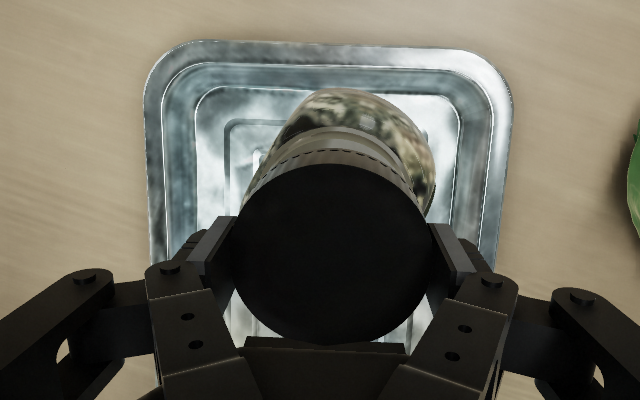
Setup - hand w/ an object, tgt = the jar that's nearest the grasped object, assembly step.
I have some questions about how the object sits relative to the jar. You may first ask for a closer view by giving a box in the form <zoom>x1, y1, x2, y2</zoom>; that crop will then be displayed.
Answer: <zoom>190, 100, 490, 400</zoom>
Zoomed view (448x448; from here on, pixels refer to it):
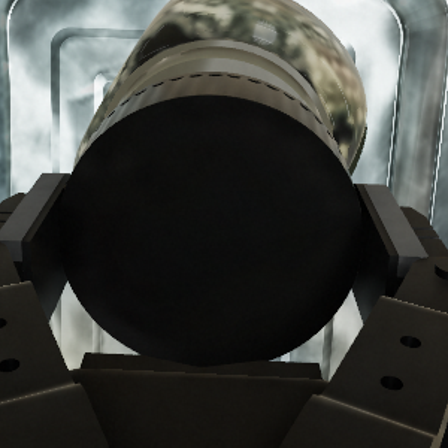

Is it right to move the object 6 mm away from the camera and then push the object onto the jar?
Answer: No. That move goes the wrong way. Swing the object's back end 7° towards the camera, pivoting on its leading end. Shift the object 6 mm towards the camera. Then push it straight on.

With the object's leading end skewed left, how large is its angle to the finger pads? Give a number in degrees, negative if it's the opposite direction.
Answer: 0
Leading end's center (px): (212, 205)
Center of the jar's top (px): (213, 171)
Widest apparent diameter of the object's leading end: 274 px
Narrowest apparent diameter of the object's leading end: 250 px
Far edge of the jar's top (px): (206, 278)
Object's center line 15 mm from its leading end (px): (210, 234)
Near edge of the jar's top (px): (221, 57)
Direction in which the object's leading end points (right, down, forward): [0.05, -0.33, 0.94]

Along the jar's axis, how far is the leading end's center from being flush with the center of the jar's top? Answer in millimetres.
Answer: Can't tell exactly when looking along the axis: probably 0 to 17 mm. A look from the side would help.
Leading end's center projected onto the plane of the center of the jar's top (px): (212, 194)
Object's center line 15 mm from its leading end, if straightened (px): (210, 226)
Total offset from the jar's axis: 6 mm
